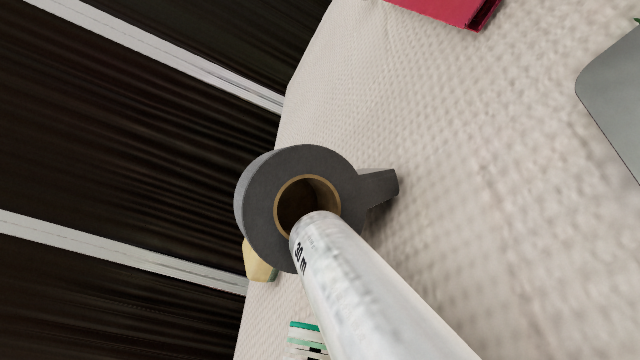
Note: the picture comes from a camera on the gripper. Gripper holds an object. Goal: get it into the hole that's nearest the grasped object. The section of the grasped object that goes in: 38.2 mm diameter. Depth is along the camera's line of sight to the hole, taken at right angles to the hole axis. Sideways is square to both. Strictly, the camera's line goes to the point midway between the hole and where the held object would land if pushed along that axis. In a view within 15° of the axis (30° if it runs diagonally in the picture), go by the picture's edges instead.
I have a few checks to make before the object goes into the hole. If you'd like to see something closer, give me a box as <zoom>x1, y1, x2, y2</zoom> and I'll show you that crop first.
<zoom>170, 50, 480, 360</zoom>
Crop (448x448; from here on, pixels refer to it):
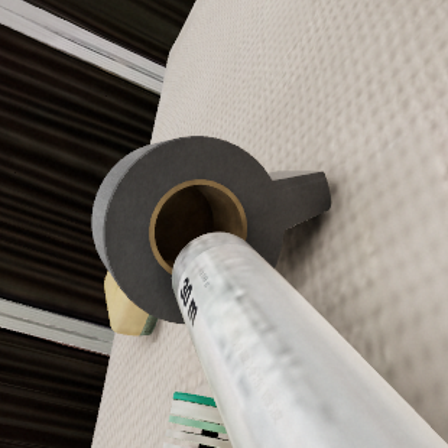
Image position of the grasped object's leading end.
[214, 273]
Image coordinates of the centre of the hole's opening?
[199, 230]
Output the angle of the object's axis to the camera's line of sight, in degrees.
26
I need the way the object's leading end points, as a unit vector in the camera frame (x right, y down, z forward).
[-0.25, -0.21, 0.95]
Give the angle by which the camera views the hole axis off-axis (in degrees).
19
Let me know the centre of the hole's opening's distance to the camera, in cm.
21.0 cm
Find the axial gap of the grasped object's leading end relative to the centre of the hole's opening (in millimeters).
5
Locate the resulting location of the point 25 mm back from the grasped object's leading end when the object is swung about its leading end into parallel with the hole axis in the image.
[237, 286]
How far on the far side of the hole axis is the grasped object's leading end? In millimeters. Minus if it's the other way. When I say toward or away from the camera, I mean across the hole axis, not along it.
13
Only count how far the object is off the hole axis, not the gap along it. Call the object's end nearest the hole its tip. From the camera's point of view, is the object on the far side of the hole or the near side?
The far side
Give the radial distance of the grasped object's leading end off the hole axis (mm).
18
